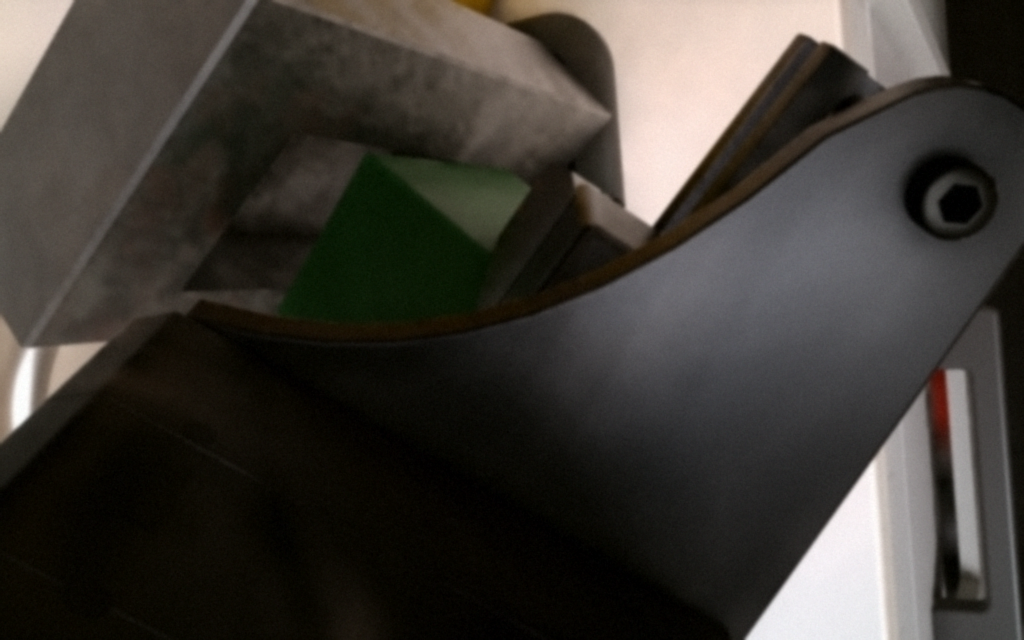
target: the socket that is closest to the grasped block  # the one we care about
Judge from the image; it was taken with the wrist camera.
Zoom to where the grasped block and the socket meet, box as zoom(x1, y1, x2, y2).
zoom(120, 0, 690, 570)
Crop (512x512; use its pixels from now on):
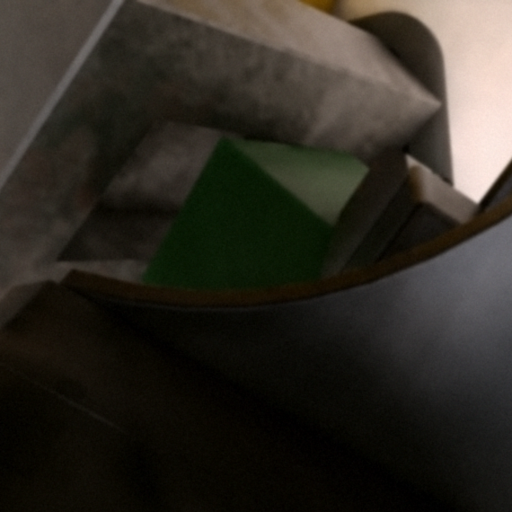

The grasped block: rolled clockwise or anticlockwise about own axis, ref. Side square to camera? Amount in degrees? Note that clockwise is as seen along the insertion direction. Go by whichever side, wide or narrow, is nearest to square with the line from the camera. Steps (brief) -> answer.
Across its leading end, its midline runs from (215, 270) to (291, 143)
Square to the camera, that would run from (201, 268) to (303, 149)
So it's rolled about 21° anticlockwise
Answer: anticlockwise, 21 degrees

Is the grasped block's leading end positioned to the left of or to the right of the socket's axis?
right

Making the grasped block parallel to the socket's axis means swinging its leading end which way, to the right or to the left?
right

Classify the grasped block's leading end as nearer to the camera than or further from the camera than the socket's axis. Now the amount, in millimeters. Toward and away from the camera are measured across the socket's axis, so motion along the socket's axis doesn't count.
nearer, 3.0 mm

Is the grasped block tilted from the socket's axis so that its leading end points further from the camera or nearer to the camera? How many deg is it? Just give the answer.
further, 1 degree

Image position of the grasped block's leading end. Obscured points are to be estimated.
(252, 209)

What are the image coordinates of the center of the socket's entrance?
(195, 199)

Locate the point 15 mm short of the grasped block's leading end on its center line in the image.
(318, 265)

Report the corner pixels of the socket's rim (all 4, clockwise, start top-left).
(157, 118), (313, 147), (223, 256), (54, 262)

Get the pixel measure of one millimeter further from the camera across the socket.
2.8

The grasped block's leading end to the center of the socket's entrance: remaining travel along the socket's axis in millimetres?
9.3 mm

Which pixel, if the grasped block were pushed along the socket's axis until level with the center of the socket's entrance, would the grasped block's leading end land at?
(219, 169)

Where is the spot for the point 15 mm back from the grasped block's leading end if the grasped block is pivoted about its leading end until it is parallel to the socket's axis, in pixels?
(307, 276)
